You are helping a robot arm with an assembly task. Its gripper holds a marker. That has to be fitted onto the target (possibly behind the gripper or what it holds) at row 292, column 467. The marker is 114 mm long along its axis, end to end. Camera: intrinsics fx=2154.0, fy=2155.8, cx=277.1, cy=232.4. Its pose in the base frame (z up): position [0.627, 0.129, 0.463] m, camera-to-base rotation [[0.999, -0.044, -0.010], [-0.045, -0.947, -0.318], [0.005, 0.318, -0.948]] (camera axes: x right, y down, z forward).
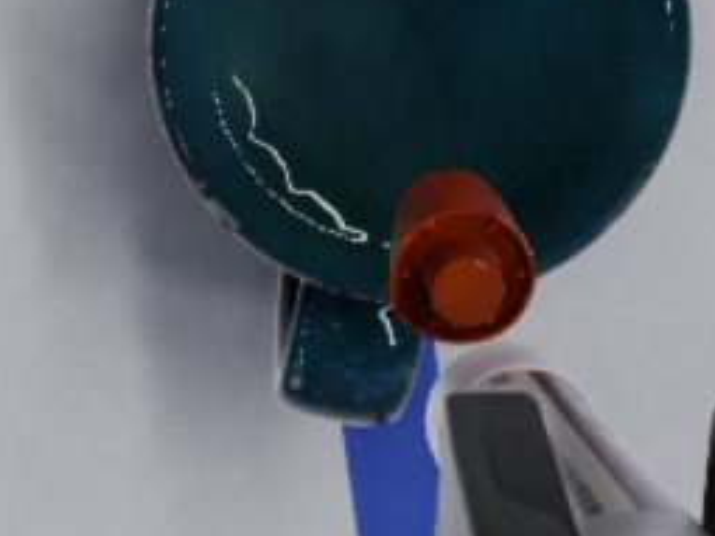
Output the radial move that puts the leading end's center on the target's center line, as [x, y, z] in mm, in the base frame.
[-1.8, 6.2, 0.0]
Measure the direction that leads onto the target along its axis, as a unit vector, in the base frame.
[0.00, 0.00, -1.00]
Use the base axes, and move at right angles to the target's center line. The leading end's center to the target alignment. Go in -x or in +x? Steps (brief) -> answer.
Move right ≈ -0.4 mm, along [0.98, 0.22, 0.00]
Move away from the camera ≈ -6.4 mm, along [0.22, -0.98, 0.00]
x: -0.4 × 0.98 + -6.4 × 0.22 = -1.8 mm
Answer: -x
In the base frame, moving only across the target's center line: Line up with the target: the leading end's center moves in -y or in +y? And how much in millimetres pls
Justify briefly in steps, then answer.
Move right ≈ -0.4 mm, along [0.98, 0.22, 0.00]
Move away from the camera ≈ -6.4 mm, along [0.22, -0.98, 0.00]
y: -0.4 × 0.22 + -6.4 × -0.98 = 6.2 mm
Answer: +y, 6.2 mm
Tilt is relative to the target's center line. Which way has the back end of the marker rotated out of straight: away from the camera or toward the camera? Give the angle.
Toward the camera, 12°
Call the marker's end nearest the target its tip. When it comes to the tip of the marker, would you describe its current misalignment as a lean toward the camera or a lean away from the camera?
Away
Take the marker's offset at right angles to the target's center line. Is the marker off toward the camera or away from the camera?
away from the camera
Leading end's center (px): (503, 419)
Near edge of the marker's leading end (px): (482, 344)
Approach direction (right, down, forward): [0.00, -0.32, 0.95]
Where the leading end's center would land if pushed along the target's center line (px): (482, 338)
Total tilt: 13 degrees
